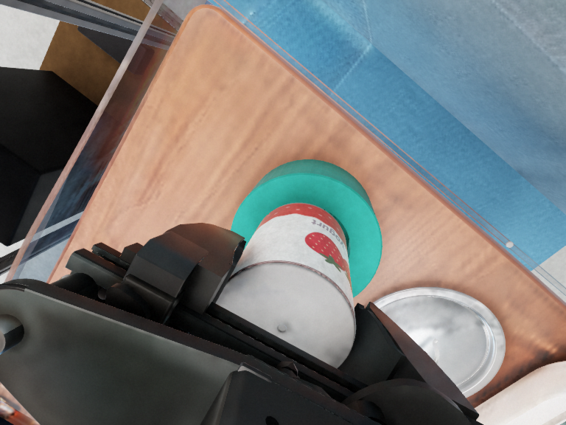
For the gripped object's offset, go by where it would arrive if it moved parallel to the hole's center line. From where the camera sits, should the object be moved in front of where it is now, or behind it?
behind

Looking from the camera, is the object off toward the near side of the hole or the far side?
Near side

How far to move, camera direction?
5 mm away from the camera.

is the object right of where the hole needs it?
no

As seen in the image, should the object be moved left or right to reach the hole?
Right
